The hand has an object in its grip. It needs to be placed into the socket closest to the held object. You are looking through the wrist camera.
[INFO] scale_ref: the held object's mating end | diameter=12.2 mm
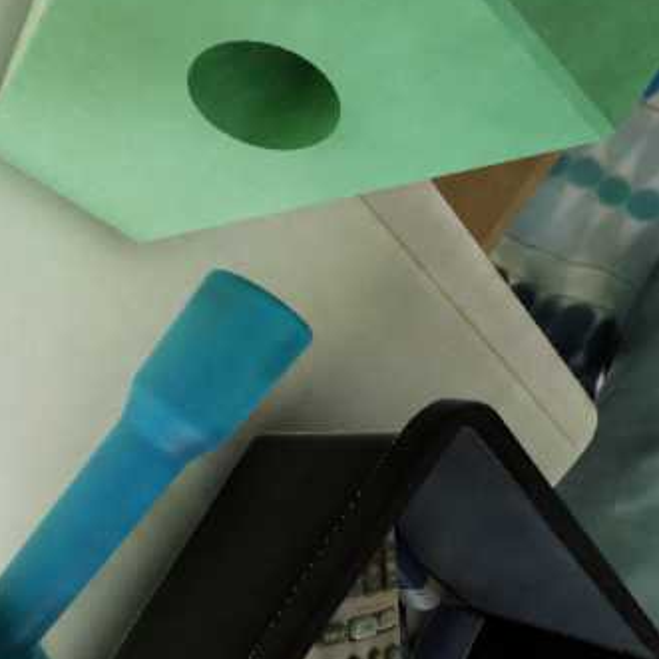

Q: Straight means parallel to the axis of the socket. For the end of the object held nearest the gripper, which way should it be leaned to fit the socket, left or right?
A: right
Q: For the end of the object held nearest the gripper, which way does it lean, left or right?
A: left
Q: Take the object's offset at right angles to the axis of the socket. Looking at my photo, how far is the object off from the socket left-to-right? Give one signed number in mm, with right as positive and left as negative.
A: +9.2 mm
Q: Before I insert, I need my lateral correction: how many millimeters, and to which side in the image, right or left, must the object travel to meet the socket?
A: 9.2 mm, left
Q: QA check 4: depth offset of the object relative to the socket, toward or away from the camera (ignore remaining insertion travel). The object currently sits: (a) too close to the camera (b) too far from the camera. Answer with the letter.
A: a
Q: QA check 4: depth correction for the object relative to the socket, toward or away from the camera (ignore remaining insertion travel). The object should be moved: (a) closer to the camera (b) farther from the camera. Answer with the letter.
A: b
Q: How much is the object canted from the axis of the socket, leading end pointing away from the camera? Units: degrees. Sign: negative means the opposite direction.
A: -4
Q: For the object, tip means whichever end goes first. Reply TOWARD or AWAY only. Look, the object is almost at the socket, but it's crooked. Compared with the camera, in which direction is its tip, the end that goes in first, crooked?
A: TOWARD
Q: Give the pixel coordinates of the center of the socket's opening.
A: (259, 102)
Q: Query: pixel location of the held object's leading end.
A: (262, 302)
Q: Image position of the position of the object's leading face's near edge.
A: (273, 292)
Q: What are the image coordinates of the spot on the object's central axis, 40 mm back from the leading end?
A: (36, 584)
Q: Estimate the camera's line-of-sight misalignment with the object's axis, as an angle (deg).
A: 79°
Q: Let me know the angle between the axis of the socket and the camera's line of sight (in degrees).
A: 62°
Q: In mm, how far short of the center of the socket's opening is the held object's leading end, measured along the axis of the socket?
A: 16.7 mm
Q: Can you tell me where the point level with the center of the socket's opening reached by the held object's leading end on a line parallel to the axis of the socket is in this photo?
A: (359, 125)
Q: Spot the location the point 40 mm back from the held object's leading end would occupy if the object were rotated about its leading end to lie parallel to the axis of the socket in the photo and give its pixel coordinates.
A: (82, 628)
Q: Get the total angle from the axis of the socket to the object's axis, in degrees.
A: 11°
